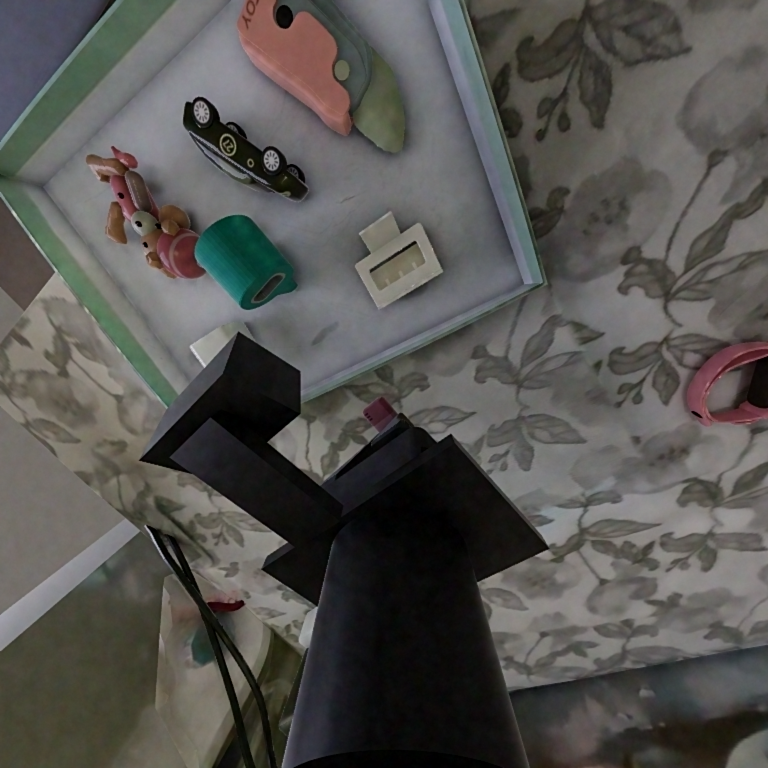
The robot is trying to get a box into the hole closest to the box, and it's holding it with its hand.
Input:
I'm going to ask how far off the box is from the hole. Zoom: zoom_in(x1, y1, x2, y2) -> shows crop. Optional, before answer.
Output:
zoom_in(190, 190, 420, 420)
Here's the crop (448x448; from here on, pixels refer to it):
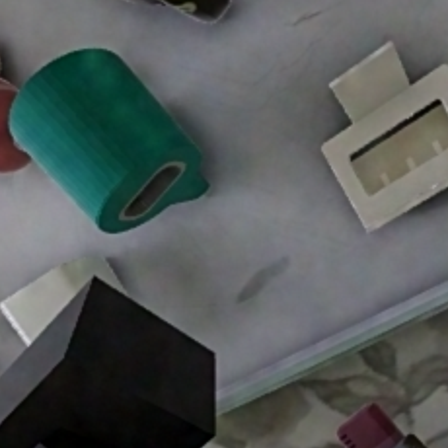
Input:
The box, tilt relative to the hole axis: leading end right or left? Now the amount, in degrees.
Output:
Right, 1 degree
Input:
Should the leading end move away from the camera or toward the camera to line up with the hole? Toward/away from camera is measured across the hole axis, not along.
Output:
Toward
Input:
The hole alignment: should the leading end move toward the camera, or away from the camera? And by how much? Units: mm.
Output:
Toward, 11.3 mm
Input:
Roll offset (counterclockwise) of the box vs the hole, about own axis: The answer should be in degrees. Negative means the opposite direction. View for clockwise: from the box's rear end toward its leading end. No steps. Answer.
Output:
-1
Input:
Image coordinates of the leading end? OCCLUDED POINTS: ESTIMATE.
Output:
(352, 415)
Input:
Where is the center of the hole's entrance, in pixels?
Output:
(152, 191)
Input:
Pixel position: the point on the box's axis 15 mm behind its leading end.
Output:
(377, 444)
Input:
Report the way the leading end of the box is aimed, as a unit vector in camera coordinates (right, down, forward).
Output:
[-0.65, -0.75, -0.11]
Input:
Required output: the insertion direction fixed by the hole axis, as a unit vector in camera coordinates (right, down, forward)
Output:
[-0.65, -0.74, -0.18]
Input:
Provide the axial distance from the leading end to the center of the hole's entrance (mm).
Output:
103.1 mm
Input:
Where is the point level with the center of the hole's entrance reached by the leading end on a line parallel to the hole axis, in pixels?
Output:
(160, 201)
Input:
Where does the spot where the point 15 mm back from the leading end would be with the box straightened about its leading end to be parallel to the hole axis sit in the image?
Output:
(377, 443)
